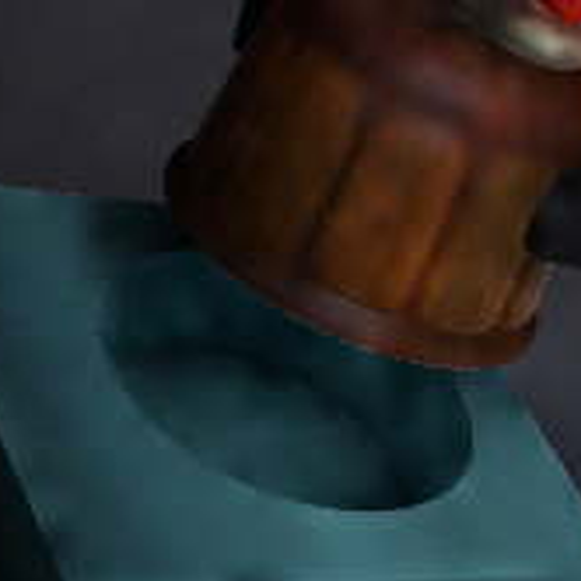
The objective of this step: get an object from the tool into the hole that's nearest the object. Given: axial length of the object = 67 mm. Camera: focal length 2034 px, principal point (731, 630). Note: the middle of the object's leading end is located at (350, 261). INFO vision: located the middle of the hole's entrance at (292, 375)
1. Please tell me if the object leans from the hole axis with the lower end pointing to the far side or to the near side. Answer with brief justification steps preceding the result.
If it were straight, the object would be seen about 58° from end-on
It's seen about 67° from end-on
Its back end leans 67 - 58 = 9° to the far side, so its lower end points to the near side
=> near side
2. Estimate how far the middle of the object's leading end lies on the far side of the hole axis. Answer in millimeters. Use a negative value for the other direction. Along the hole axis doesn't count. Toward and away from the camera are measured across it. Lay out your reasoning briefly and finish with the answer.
Lower end at (350, 261), hole at (292, 375)
Gap along the axis ≈ 22.1 mm
Pushed straight in, it lands at (302, 361)
Its miss has a component of 17.3 px to the far side
Scale that way ≈ 3.37 px/mm
Offset = 17.3 / 3.37 = 5.1 mm
=> 5.1
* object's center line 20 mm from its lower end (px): (398, 157)
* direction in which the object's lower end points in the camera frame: [-0.47, 0.75, 0.46]
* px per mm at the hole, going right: 6.1
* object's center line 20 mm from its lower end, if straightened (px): (397, 164)
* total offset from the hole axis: 5.2 mm
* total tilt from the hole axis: 8°
